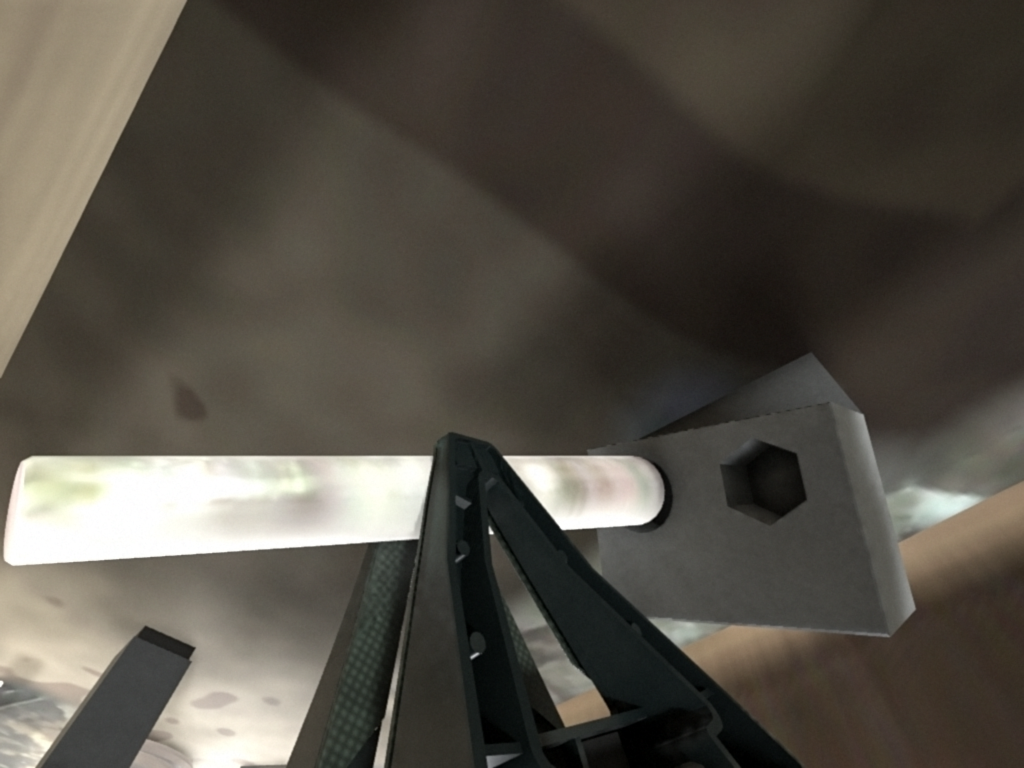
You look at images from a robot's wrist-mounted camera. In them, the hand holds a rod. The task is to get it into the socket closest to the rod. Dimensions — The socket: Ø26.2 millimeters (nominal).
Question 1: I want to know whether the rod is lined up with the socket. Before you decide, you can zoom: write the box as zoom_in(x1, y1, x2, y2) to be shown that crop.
zoom_in(480, 320, 750, 590)
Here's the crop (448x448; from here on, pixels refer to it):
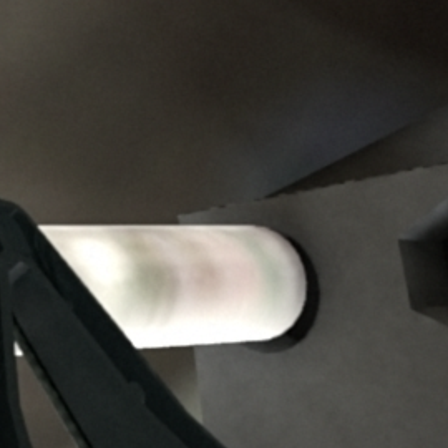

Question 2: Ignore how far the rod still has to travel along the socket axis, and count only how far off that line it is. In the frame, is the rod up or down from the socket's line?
It's up from the line in the frame.

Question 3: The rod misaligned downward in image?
No

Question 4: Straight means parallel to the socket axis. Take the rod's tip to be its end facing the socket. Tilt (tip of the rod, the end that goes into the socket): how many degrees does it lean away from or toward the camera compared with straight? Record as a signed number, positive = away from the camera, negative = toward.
4°

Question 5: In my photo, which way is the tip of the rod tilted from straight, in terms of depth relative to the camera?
Away from the camera

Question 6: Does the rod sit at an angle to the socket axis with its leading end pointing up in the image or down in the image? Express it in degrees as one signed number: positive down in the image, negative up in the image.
0

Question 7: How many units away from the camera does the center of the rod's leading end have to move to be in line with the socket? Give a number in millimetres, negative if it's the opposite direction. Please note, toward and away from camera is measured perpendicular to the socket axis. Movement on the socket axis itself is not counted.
0

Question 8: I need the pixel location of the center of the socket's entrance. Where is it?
[262, 289]

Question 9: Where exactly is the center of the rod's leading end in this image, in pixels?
[255, 282]

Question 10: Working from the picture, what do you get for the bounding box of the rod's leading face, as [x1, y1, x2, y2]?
[206, 226, 307, 339]

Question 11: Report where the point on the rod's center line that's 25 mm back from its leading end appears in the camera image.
[191, 283]

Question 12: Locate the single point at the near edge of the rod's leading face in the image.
[307, 280]

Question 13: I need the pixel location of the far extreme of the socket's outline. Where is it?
[211, 290]

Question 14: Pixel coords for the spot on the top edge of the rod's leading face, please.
[250, 226]

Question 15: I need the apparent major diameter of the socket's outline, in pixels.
127

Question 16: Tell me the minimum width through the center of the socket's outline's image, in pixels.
108

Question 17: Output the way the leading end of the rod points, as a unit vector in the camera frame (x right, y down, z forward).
[0.66, 0.14, 0.74]

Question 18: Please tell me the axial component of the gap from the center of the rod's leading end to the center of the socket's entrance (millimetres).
2

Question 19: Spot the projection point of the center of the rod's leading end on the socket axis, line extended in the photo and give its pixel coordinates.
[256, 289]

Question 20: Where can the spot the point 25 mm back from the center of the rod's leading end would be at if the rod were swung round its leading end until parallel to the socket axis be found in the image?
[184, 283]

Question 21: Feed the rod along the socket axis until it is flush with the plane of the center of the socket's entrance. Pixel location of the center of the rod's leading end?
[261, 282]
